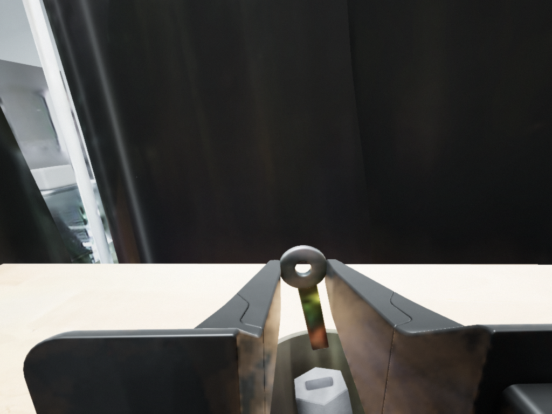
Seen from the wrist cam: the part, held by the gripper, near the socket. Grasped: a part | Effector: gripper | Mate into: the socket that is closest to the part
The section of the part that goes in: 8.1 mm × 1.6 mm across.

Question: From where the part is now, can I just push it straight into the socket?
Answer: Not yet. Swing the part's back end 23.3 degrees away from the viewer, pivoting on its leading end. Roll it 2.7 degrees anticlockwise, as seen from its back end. Shift the part 4 mm to the left and 5 mm away from the viewer. Then slide it straight in.
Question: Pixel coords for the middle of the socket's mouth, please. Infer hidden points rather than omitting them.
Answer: (319, 383)
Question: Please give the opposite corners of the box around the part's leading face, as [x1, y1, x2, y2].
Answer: [312, 346, 329, 351]
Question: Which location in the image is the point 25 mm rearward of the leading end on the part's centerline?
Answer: (311, 307)
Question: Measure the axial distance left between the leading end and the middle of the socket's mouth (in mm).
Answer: 18
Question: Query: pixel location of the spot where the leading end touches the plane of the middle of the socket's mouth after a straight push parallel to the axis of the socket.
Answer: (328, 388)
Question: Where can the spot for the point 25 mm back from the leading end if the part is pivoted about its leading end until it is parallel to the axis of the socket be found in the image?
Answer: (310, 295)
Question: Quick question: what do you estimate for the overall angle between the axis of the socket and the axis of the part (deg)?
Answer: 23.3
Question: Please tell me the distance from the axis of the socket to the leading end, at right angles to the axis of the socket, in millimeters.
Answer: 6
